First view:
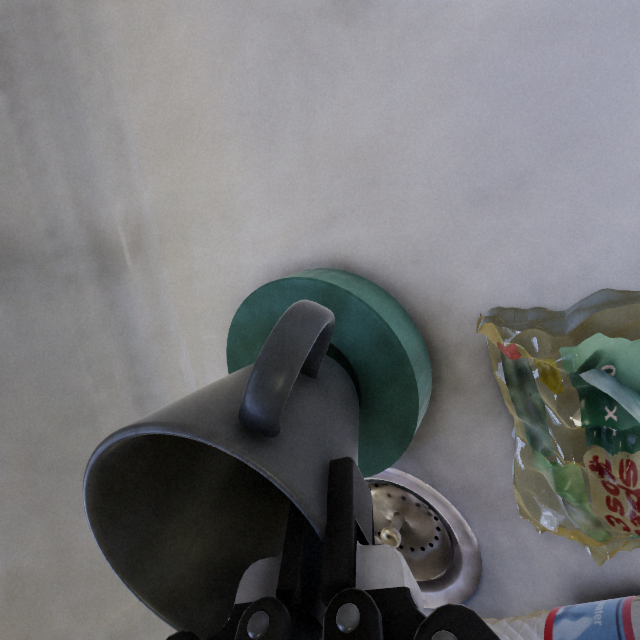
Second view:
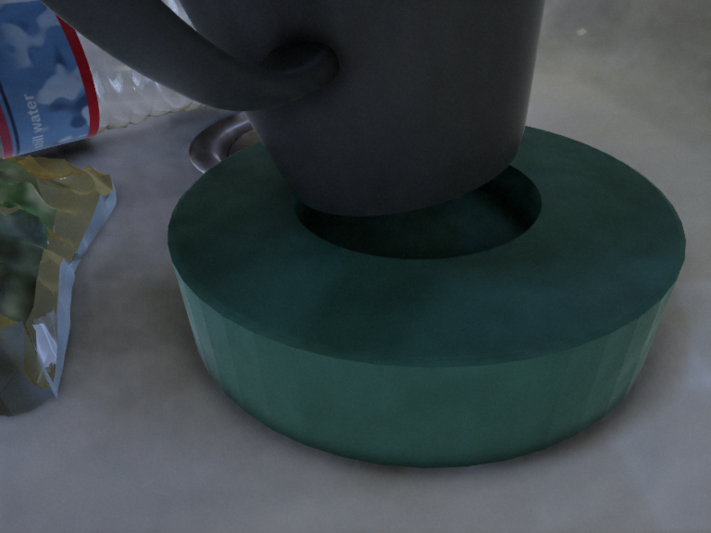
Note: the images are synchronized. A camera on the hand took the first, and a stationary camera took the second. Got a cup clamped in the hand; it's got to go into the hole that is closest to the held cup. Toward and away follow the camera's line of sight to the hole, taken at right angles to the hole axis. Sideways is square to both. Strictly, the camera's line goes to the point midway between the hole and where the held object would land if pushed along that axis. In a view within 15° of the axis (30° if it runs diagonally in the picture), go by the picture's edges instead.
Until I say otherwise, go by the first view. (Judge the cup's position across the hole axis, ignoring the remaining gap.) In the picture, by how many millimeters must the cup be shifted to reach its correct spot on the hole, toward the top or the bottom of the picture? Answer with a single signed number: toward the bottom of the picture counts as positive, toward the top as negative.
-3.6 mm
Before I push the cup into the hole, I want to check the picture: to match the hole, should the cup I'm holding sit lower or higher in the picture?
higher
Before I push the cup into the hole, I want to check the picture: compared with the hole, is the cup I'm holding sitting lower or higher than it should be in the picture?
lower
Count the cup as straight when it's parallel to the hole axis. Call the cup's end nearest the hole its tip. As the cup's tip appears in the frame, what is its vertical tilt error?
Tip tilted up
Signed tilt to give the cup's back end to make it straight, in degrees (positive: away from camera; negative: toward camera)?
+7°
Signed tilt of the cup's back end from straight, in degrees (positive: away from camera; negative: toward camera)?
-7°
